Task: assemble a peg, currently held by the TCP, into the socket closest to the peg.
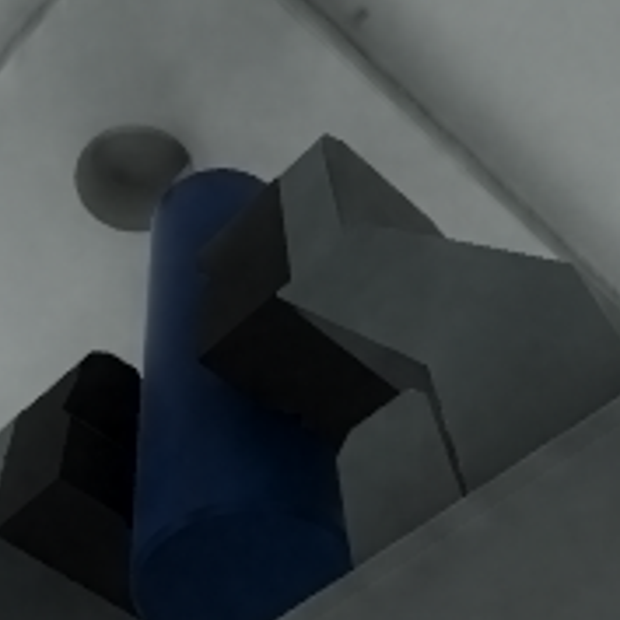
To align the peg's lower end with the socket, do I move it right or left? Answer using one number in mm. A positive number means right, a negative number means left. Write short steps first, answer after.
Leading end at [220, 228], socket at [135, 180]
Gap along the axis ≈ 20.9 mm
Pushed straight in, it lands at [214, 151]
Its miss has a component of 78.2 px right
Scale that way ≈ 7.22 px/mm
Offset = 78.2 / 7.22 = 10.8 mm
Answer: -10.8
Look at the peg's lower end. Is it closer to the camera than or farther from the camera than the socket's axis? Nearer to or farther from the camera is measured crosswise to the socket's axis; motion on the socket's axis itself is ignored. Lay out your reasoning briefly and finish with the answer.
Leading end at [220, 228], socket at [135, 180]
Gap along the axis ≈ 20.9 mm
Pushed straight in, it lands at [214, 151]
Its miss has a component of 30.1 px closer to the camera
Scale that way ≈ 6.47 px/mm
Offset = 30.1 / 6.47 = 4.7 mm
Answer: Closer
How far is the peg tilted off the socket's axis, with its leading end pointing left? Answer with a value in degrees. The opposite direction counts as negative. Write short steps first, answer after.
Leading end at [220, 228]
30 mm back along its center line: [232, 400]
If it were straight, that would be at [232, 402]
The difference has a component of 0.0 px right
At about 11.44 px/mm, that's 0.0 / 11.44 = 0.0 mm
Its tail end leans asin(0.0 / 30) = 0° that way
Answer: 0
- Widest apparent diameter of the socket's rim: 120 px
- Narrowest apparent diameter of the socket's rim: 106 px
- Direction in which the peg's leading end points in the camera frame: [-0.01, -0.47, 0.88]
